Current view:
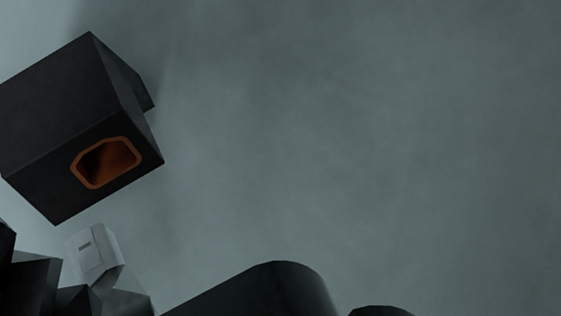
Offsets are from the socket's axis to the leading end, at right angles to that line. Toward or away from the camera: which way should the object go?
Toward the camera
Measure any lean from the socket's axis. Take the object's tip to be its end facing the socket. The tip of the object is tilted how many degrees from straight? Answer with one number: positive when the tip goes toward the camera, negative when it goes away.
+3°
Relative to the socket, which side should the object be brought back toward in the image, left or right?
Right
